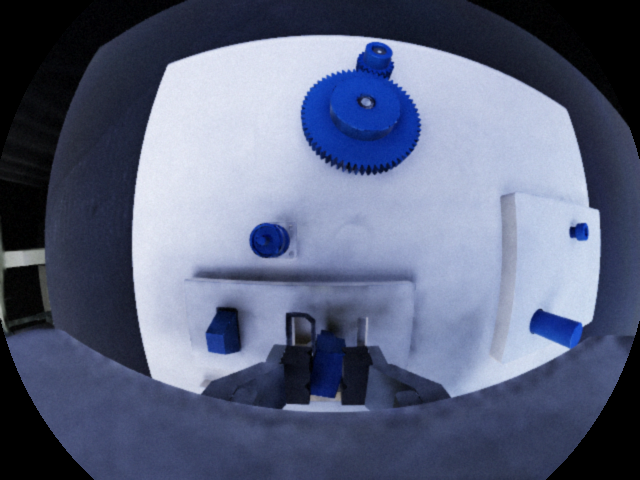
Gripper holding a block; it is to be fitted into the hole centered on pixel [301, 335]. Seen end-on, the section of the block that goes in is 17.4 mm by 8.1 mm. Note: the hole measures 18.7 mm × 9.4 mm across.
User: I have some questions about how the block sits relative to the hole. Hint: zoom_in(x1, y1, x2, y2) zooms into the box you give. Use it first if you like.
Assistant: zoom_in(270, 290, 380, 400)
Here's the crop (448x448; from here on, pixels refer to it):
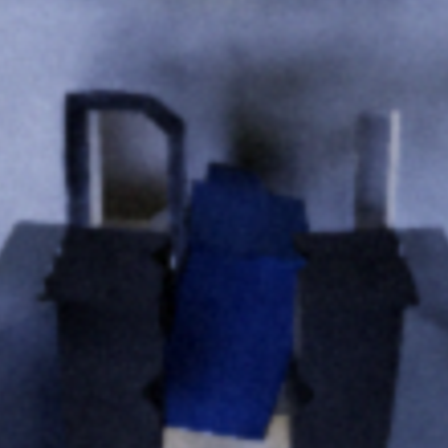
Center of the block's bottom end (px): (228, 234)
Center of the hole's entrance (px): (128, 185)
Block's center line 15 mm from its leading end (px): (227, 295)
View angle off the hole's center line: 24°
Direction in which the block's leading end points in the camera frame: [0.03, 0.03, 1.00]
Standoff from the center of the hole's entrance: 2.0 mm
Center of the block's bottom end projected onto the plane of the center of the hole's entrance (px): (227, 227)
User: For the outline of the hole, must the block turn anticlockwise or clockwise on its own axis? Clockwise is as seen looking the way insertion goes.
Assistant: Anticlockwise
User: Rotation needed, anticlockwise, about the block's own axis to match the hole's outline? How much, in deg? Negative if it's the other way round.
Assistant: +11
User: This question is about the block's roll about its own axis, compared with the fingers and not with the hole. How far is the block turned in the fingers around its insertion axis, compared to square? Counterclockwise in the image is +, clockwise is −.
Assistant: -11°
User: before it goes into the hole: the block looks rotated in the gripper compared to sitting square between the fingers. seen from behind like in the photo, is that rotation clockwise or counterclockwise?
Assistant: clockwise
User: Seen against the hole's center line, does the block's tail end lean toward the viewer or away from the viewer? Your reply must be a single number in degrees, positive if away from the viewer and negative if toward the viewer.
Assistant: -1
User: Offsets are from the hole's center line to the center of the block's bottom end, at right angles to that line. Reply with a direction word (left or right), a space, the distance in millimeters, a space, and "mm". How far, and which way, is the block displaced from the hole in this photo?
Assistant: right 12.0 mm
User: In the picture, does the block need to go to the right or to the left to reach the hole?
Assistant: It needs to go to the left.
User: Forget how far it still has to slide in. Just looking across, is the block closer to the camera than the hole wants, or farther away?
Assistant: farther away
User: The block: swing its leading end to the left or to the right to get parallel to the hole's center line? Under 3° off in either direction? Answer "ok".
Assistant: ok
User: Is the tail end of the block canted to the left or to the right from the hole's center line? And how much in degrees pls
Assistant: 1° left
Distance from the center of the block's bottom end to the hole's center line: 12.7 mm
